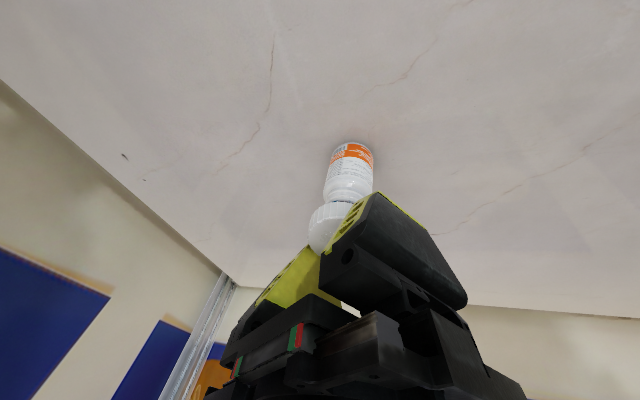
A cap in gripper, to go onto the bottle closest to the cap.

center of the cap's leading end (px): [340, 225]
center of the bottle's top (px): [344, 215]
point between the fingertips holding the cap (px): [339, 223]
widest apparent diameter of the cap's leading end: 61 px
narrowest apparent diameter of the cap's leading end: 45 px
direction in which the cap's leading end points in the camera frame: [0.10, -0.59, 0.80]
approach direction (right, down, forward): [0.18, -0.73, 0.66]
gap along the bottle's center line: 27 mm
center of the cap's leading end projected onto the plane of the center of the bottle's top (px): [344, 197]
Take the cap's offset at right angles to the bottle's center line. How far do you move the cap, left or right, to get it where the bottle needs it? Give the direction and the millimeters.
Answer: 2 mm right
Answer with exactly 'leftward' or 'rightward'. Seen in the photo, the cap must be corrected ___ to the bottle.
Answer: rightward
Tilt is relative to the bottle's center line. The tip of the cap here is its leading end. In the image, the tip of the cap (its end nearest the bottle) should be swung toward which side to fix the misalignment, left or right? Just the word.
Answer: right
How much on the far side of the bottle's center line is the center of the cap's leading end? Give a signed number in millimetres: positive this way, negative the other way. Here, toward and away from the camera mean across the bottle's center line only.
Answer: -21
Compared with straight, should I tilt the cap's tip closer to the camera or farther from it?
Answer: Closer to the camera.
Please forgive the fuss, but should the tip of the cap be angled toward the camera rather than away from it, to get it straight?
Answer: Yes
